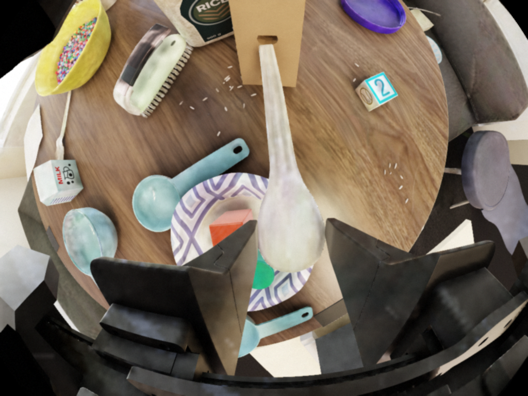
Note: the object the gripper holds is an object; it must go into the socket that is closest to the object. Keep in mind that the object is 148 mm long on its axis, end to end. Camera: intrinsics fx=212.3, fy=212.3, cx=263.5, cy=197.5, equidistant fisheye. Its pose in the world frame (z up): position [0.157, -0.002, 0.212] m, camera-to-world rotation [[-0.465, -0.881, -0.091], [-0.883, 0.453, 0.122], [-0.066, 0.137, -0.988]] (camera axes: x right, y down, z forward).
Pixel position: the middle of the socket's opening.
(267, 40)
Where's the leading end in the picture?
(265, 46)
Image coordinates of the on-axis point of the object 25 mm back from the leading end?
(270, 71)
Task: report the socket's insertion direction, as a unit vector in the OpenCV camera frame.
[0.10, -0.96, 0.25]
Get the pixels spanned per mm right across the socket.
1.4
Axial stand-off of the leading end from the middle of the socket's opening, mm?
7.9 mm
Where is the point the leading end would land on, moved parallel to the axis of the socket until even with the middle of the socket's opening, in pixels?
(266, 40)
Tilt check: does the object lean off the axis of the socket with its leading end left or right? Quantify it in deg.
13 deg left
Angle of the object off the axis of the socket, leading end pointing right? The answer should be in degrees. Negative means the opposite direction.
-13
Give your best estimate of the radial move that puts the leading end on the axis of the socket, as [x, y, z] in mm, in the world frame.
[-0.2, -0.4, 0.2]
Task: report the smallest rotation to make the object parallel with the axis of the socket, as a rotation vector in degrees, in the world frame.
[2, 11, -11]
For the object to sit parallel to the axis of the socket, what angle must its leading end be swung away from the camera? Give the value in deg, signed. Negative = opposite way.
9
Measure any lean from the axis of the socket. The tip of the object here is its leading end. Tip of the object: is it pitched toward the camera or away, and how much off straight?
Toward, 9°
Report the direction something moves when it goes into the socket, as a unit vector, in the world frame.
[0.78, -0.49, -0.39]
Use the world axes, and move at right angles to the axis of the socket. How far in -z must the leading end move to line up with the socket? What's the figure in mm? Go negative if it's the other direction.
-0.2
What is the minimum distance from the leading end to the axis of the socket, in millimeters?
0.5
